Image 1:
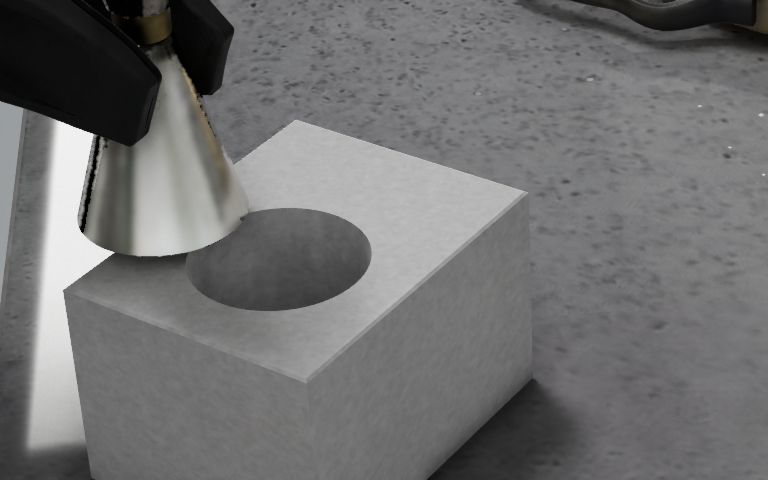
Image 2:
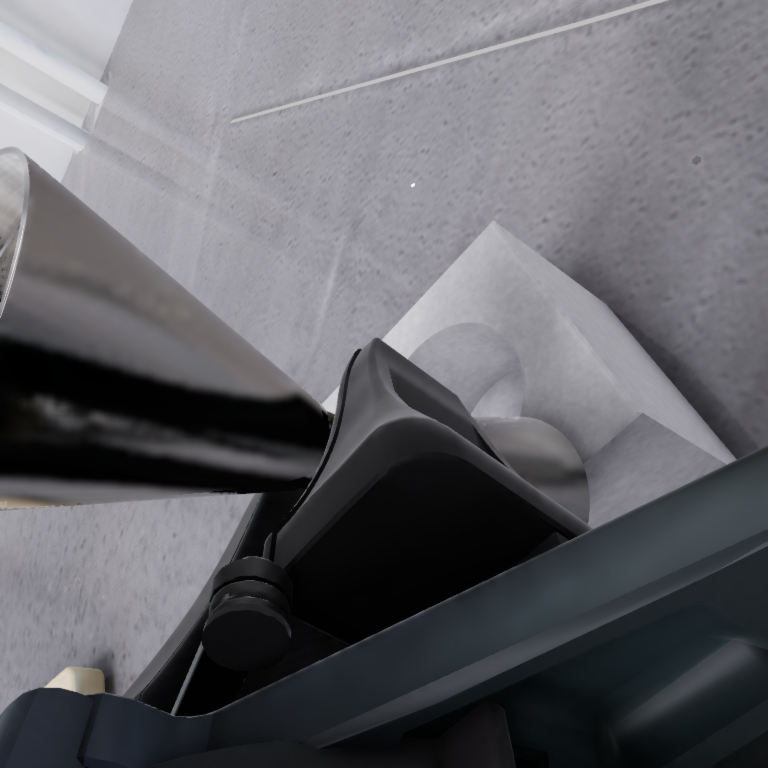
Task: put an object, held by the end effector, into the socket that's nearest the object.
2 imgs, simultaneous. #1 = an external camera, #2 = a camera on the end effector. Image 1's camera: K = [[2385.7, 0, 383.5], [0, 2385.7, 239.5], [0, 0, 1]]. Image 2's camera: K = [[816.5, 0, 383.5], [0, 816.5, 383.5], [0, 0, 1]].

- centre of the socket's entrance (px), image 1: [278, 257]
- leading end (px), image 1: [163, 211]
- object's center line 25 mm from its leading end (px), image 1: [152, 120]
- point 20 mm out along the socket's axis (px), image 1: [272, 185]
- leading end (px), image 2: [503, 512]
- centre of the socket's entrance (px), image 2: [447, 407]
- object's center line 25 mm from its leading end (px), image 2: [424, 485]
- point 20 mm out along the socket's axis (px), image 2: [390, 380]
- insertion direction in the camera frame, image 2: [0.69, 0.32, 0.65]
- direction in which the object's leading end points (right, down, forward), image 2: [0.70, 0.30, 0.65]
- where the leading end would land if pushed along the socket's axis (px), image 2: [510, 514]
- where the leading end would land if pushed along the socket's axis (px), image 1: [164, 220]
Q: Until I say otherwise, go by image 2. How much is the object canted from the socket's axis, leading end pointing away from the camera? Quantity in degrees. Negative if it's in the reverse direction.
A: 0
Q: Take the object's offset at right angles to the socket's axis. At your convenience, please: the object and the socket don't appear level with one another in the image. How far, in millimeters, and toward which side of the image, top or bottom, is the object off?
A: Toward the bottom, 16.7 mm
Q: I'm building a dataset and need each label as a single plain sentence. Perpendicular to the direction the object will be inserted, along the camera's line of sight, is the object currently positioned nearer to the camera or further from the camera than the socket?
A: It is positioned nearer to the camera.
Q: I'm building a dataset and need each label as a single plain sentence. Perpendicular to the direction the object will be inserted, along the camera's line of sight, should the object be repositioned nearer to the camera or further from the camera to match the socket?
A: It should be repositioned further from the camera.
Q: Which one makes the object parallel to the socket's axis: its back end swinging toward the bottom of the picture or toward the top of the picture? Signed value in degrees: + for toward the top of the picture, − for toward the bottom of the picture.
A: 1
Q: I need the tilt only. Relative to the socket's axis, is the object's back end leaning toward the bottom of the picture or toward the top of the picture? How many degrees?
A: down, 1°
